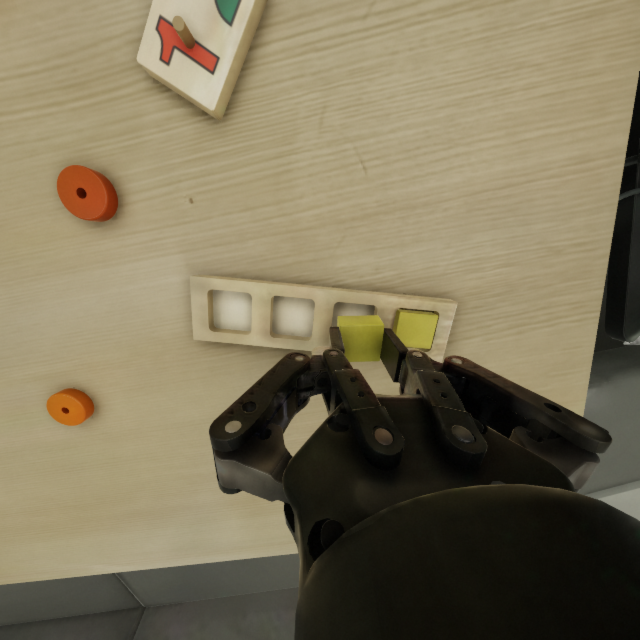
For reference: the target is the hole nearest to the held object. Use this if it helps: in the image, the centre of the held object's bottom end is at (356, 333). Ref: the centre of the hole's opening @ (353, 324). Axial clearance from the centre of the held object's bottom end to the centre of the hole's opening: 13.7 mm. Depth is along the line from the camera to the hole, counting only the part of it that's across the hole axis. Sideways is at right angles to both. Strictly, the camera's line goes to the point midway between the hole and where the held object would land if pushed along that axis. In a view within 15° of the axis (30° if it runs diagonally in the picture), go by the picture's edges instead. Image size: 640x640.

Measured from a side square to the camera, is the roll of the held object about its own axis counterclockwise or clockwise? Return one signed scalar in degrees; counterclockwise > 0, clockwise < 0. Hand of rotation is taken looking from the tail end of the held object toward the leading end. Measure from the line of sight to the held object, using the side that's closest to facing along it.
-21.3
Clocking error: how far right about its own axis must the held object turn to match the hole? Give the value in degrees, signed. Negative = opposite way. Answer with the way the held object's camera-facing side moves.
5.9
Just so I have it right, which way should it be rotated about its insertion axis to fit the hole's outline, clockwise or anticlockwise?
Clockwise
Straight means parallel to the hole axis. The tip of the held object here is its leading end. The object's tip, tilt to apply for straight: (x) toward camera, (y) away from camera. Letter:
y
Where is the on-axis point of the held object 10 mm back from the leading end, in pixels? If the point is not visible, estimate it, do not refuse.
(359, 339)
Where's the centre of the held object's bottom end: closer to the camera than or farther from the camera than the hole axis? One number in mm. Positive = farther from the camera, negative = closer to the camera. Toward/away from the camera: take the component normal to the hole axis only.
3
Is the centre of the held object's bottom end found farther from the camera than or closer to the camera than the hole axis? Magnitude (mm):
3 mm farther
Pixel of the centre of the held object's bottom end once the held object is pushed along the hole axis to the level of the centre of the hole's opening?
(354, 327)
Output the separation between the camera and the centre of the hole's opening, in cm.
19.1 cm
